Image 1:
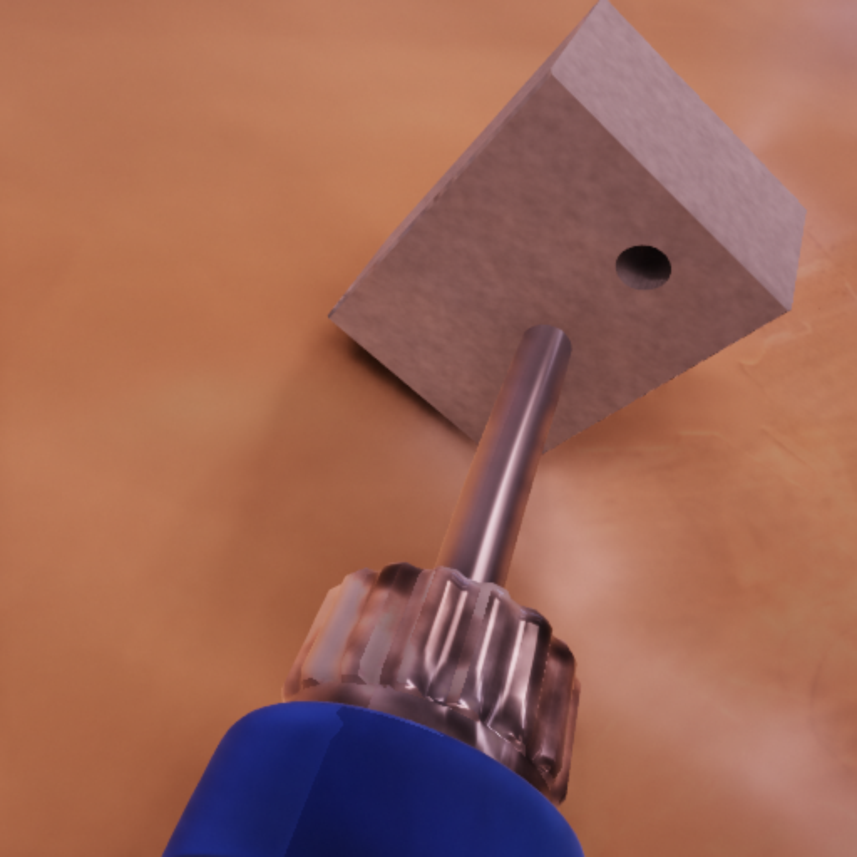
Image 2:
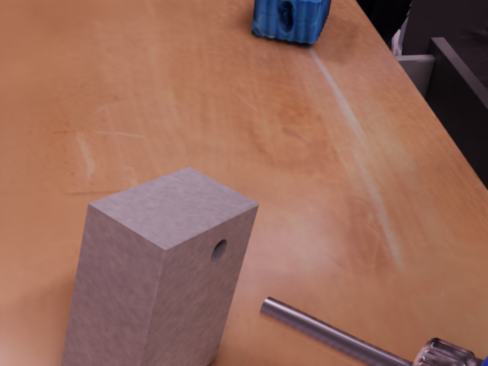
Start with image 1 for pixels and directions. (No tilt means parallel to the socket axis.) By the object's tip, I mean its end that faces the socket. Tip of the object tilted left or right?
Left
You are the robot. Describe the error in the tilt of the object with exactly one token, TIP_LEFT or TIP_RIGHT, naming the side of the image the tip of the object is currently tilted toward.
TIP_LEFT
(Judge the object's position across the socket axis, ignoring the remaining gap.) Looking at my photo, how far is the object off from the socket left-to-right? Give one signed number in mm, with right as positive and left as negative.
-9.4 mm
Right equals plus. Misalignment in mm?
-9.4 mm
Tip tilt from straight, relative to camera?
4° away from the camera.
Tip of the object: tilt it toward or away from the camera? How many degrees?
Toward, 4°
